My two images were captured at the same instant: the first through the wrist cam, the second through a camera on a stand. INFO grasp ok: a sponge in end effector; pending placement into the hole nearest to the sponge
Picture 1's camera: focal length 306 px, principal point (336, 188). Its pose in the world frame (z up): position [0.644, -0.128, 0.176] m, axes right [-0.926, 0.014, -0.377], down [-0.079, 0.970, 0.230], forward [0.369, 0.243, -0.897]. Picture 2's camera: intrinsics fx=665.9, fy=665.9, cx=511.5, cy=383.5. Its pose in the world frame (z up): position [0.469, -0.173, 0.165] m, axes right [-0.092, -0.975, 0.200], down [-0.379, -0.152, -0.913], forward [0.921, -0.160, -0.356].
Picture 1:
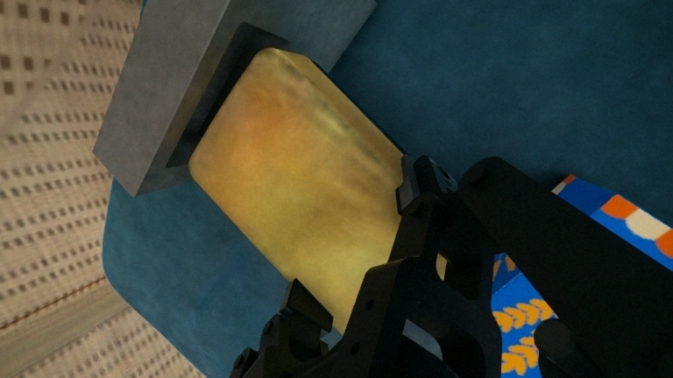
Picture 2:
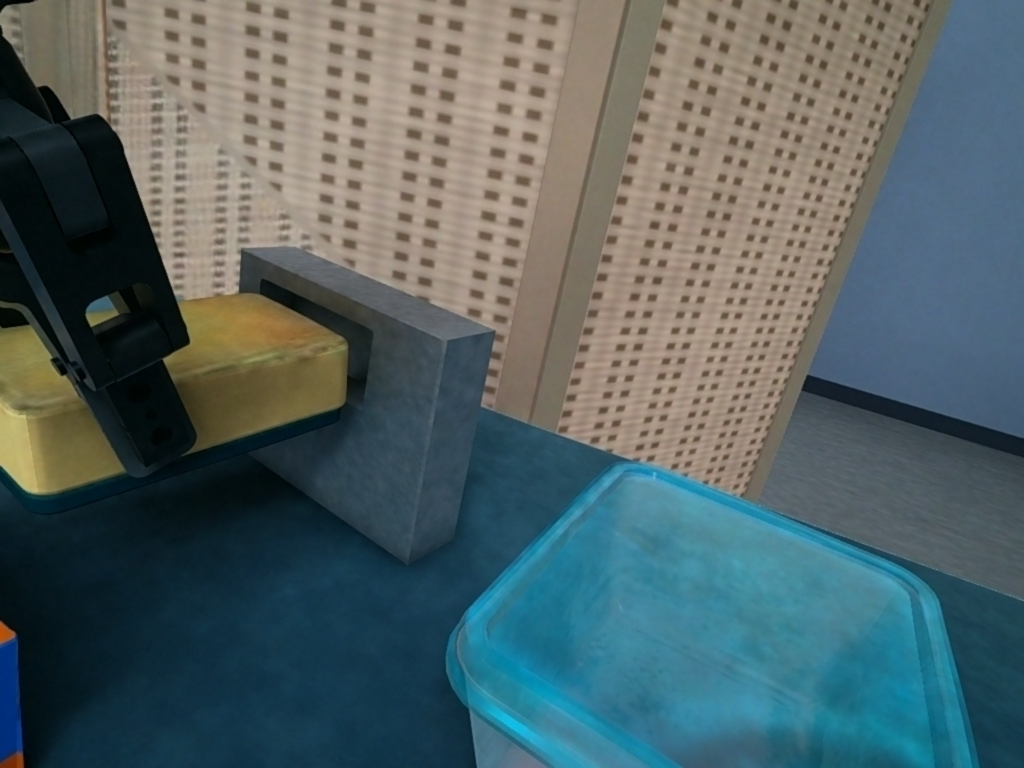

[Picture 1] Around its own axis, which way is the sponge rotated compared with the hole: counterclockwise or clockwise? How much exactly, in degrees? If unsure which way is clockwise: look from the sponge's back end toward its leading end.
counterclockwise, 1 degree

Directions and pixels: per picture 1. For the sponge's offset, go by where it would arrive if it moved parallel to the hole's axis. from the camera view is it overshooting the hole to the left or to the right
to the right

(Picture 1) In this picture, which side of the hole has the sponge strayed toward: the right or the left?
It has strayed toward the right.

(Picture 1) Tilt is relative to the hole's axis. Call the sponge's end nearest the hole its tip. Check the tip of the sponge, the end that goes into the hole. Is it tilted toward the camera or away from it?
Toward the camera

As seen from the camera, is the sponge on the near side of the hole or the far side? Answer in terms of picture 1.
far

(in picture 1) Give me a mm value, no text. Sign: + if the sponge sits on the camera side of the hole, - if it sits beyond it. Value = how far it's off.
-1.9
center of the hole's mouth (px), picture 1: (228, 105)
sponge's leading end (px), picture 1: (241, 109)
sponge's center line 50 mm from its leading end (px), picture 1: (319, 190)
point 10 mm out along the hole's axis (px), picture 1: (243, 120)
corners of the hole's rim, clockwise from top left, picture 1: (241, 20), (292, 41), (220, 158), (163, 169)
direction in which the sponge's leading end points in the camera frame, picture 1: [-0.69, -0.72, 0.04]
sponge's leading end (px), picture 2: (302, 351)
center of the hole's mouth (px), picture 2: (309, 341)
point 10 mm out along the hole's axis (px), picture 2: (289, 344)
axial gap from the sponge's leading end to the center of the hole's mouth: 4.5 mm
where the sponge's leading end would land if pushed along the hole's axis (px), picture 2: (311, 349)
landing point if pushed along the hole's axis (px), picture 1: (235, 102)
